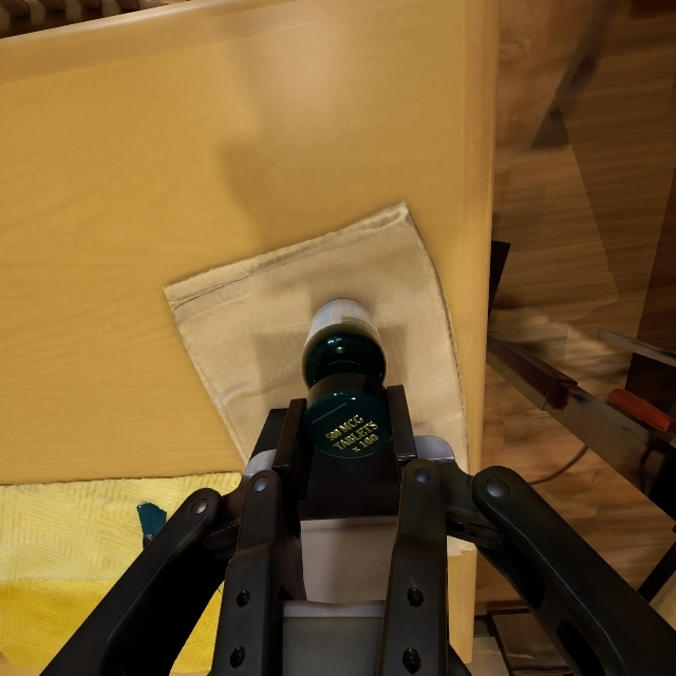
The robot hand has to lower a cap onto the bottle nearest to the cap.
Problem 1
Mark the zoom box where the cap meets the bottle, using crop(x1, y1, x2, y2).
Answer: crop(290, 330, 410, 450)
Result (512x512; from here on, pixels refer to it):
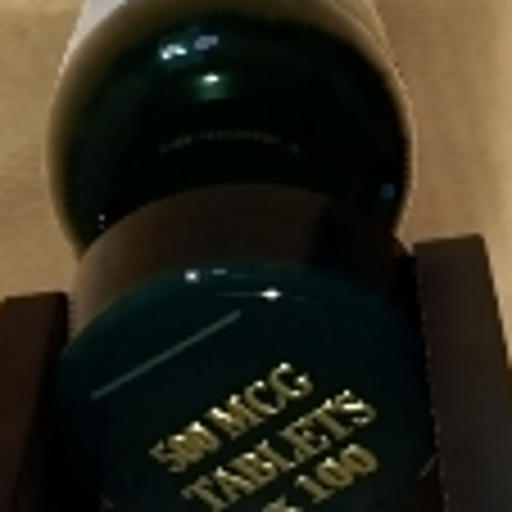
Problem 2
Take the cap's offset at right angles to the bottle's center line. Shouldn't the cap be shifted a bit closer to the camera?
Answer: Yes
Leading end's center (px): [247, 324]
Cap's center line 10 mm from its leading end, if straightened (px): [249, 380]
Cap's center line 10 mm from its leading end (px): [248, 395]
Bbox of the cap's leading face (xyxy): [64, 179, 432, 448]
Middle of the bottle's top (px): [230, 259]
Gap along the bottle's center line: 8.0 mm
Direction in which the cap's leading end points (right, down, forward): [0.02, -0.51, 0.86]
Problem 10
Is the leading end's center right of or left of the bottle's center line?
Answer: Right
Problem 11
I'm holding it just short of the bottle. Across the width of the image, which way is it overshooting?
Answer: To the right.
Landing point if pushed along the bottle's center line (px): [246, 286]
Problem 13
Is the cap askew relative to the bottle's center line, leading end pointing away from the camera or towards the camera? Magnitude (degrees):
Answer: Towards, 11°
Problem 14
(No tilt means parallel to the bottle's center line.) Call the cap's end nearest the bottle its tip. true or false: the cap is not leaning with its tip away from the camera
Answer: true
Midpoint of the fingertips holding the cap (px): [255, 326]
